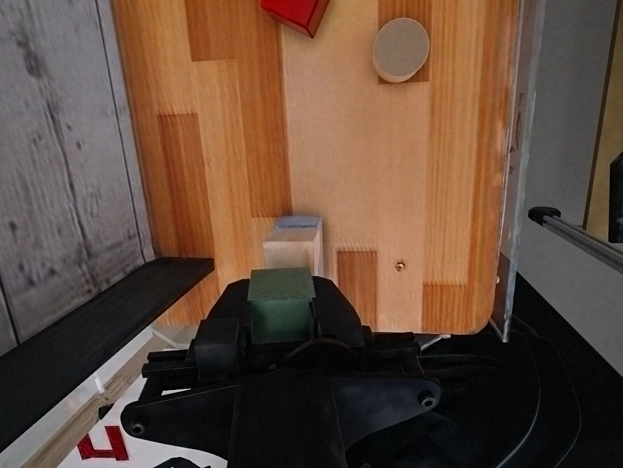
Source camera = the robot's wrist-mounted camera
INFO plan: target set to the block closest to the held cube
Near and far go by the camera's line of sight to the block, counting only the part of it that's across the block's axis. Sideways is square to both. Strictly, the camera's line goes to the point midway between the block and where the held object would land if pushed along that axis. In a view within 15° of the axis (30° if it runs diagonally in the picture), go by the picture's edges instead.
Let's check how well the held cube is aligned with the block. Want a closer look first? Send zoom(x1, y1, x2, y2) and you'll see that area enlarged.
zoom(250, 210, 390, 350)
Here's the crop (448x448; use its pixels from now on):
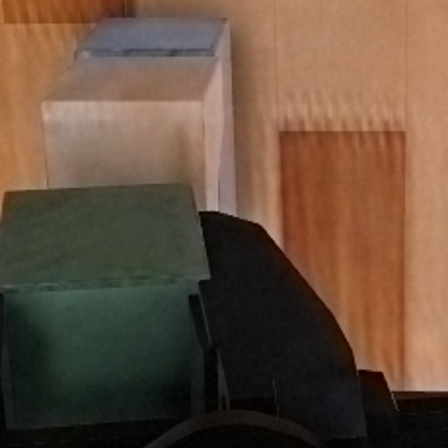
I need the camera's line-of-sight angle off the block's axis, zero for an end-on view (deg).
24 degrees
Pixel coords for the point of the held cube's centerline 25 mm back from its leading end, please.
(105, 365)
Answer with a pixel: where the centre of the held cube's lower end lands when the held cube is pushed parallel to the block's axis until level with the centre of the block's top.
(139, 196)
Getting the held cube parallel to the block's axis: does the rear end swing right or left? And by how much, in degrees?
left, 13 degrees
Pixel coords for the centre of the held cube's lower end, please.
(102, 272)
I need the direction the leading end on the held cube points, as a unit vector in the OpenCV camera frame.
[-0.09, -0.35, 0.93]
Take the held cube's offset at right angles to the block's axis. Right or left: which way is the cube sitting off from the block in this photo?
right
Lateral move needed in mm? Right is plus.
-3.2 mm
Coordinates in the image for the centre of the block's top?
(125, 185)
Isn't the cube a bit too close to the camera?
No
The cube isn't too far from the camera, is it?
Yes, it is.
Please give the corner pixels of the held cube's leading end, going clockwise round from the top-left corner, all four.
(3, 189), (192, 179), (194, 351), (16, 361)
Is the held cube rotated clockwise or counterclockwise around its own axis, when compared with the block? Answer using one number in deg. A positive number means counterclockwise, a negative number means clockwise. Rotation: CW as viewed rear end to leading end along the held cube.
-2
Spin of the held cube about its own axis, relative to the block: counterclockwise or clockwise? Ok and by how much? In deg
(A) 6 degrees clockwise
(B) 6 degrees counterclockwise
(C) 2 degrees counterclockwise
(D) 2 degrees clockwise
D
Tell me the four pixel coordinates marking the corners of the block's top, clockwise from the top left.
(37, 100), (202, 100), (210, 268), (51, 265)
